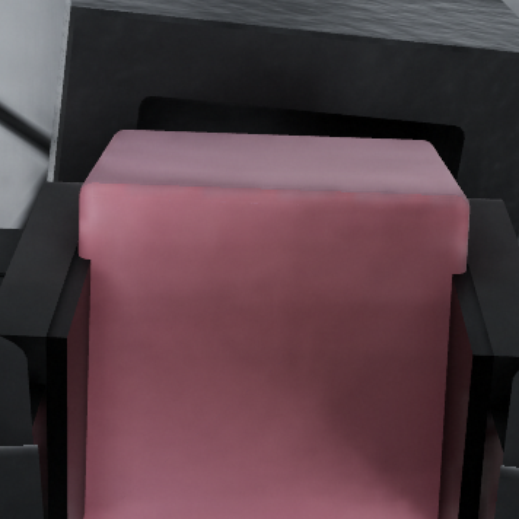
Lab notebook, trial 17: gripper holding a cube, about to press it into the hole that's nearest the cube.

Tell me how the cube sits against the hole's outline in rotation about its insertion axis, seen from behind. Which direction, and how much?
Counterclockwise, 5 degrees
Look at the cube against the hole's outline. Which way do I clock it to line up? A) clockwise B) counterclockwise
A
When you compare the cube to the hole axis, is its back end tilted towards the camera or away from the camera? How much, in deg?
towards, 12°
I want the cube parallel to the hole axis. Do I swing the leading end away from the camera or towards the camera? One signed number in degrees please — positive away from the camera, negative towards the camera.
-12
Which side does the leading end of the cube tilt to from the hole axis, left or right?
right
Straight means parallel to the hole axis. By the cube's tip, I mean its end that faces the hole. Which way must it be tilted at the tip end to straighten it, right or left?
left
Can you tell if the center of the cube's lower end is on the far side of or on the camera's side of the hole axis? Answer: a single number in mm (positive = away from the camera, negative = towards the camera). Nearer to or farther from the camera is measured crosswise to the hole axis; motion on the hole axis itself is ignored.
-2.9
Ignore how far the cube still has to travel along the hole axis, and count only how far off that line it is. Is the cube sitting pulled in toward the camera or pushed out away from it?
Pulled in toward the camera, 2.9 mm.
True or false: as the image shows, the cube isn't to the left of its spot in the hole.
False
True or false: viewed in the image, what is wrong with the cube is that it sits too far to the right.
False
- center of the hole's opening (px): [283, 259]
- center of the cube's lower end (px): [267, 284]
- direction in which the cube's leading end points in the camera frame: [0.03, -0.17, 0.98]
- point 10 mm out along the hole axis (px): [294, 296]
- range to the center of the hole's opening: 18.6 cm
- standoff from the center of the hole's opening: 11.6 mm
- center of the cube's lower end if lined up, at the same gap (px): [296, 302]
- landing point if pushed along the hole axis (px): [256, 242]
